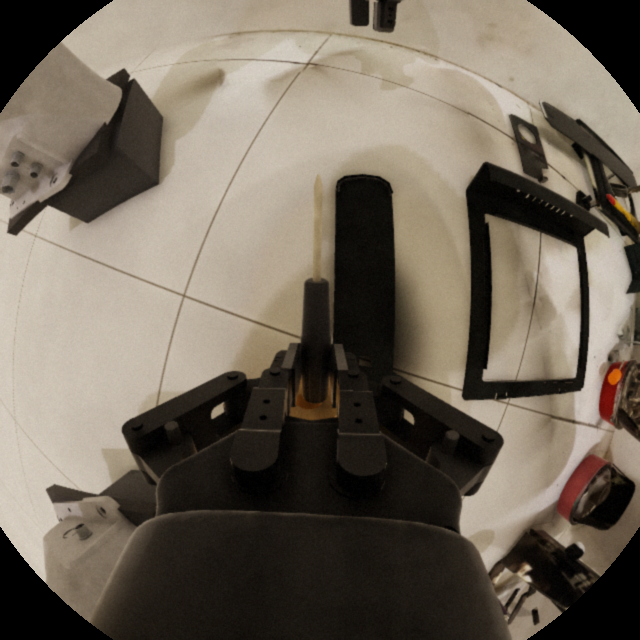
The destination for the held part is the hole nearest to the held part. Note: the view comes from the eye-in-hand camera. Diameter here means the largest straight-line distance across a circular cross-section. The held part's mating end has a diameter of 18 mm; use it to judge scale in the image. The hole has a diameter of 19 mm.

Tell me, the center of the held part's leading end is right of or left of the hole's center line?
right

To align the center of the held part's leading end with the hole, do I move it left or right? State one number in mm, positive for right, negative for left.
-4.6

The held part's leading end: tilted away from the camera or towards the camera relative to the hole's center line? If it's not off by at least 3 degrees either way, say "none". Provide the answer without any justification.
away

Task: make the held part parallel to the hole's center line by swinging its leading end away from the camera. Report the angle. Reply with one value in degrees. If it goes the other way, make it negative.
-7

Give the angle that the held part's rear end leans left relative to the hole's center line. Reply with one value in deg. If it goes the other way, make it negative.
1

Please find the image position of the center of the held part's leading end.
(315, 397)

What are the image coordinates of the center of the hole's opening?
(308, 400)

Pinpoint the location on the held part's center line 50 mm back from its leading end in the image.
(316, 333)

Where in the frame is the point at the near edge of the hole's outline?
(308, 409)

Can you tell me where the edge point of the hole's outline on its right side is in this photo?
(322, 400)

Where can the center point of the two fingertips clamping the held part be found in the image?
(315, 363)

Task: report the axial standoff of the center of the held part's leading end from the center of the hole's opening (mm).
2.8 mm

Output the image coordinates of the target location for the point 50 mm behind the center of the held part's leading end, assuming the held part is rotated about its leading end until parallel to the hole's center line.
(317, 328)

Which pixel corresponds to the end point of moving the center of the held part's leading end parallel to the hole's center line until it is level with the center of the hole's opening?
(315, 400)

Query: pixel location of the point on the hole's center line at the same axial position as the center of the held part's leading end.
(308, 397)
